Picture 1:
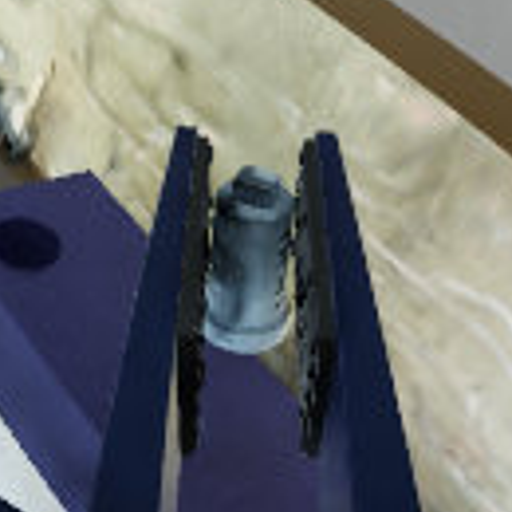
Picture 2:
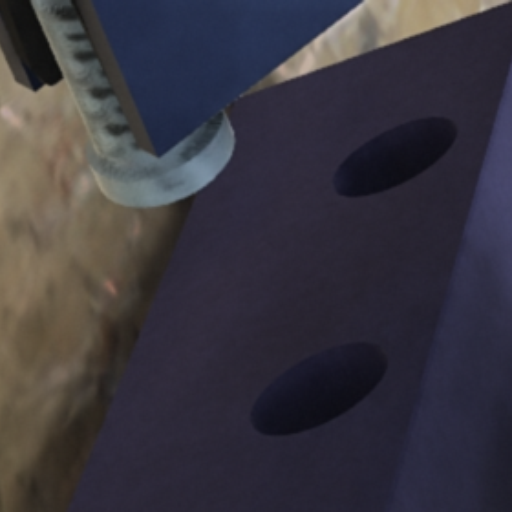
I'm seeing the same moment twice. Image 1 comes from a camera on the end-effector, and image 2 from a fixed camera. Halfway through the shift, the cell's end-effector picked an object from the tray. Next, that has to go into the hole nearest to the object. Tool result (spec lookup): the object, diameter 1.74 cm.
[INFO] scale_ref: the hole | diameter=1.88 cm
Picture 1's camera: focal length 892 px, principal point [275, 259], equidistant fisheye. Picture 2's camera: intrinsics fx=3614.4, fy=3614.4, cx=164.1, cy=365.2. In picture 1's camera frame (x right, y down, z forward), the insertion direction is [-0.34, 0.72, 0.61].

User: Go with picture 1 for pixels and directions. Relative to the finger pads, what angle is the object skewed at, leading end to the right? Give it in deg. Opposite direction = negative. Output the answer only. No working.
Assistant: -2

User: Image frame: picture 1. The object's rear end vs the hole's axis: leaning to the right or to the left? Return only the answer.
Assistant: left

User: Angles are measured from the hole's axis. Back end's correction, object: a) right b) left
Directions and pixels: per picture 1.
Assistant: a
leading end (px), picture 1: [243, 322]
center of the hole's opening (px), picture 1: [161, 416]
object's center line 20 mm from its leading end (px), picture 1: [251, 240]
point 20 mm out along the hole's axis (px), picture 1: [186, 356]
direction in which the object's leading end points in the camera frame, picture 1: [-0.09, 0.78, 0.62]
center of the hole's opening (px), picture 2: [318, 388]
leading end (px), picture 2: [167, 161]
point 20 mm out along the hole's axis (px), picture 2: [247, 257]
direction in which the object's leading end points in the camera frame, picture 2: [0.33, 0.71, 0.62]
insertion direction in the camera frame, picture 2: [0.45, 0.80, 0.41]
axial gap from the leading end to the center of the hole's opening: 33.1 mm
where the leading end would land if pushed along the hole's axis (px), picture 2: [286, 378]
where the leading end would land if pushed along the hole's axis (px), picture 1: [195, 424]

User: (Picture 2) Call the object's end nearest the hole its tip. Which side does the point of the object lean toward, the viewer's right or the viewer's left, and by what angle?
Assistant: The viewer's left, 4°

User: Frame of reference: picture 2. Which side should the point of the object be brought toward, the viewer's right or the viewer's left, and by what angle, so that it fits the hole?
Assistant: The viewer's right, 4°
